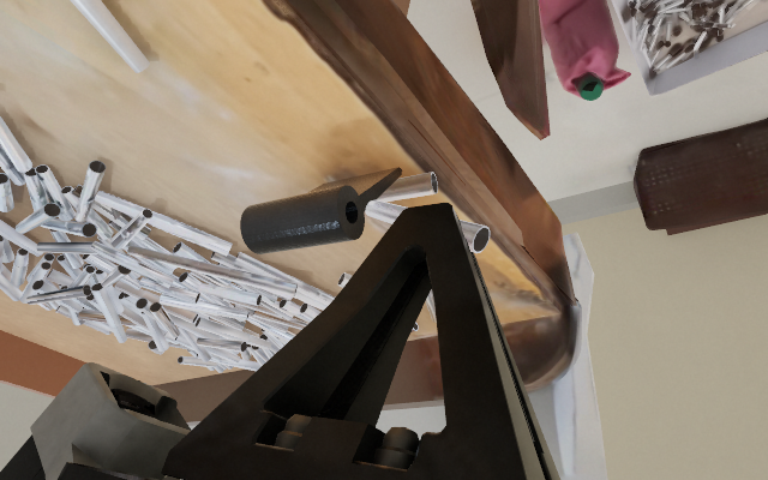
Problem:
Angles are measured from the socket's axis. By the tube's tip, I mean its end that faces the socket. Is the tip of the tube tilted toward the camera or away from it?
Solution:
away
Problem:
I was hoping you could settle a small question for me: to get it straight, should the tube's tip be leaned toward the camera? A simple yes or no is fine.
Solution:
Yes
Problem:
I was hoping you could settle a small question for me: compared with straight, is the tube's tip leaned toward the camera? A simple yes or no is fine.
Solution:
No
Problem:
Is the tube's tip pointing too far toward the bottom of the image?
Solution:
No
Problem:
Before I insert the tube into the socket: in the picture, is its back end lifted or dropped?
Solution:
Dropped
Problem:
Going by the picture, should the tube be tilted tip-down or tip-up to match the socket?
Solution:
tip-down
